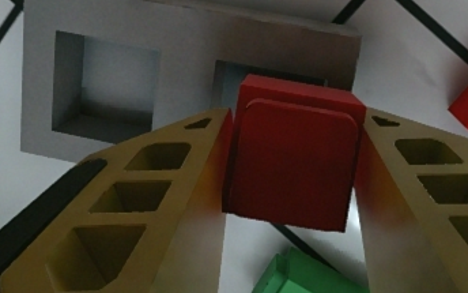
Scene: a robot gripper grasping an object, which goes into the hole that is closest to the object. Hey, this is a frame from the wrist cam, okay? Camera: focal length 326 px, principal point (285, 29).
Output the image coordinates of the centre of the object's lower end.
(290, 134)
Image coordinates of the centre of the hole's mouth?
(263, 122)
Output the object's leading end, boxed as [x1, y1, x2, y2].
[230, 73, 351, 194]
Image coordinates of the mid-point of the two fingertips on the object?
(290, 120)
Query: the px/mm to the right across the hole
3.0
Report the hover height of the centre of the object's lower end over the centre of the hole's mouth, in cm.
0.79 cm
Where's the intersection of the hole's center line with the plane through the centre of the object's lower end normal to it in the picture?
(258, 134)
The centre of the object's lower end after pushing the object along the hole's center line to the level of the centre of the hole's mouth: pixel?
(292, 122)
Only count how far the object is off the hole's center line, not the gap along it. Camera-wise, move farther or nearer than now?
Farther
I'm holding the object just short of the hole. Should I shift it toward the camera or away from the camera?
I should shift it away from the camera.
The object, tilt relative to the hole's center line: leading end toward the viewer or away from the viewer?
away
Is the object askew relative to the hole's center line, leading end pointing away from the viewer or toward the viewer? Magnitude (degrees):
away, 9.9 degrees
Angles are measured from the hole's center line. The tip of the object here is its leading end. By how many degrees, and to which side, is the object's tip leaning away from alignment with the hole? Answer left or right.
3.8 degrees, left
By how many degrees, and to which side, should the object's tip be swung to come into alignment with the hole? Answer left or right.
3.8 degrees, right
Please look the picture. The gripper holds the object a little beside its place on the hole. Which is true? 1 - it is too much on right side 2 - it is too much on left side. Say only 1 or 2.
1
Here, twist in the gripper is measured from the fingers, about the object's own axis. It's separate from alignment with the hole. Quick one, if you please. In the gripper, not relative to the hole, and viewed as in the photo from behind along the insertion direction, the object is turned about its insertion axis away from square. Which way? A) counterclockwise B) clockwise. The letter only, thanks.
B
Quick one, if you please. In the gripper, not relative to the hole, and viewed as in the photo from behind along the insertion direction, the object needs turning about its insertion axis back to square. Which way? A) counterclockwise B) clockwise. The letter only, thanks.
A
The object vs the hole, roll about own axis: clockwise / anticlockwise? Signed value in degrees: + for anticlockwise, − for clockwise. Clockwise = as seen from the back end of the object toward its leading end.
-0.5
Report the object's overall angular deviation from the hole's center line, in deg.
10.6 degrees
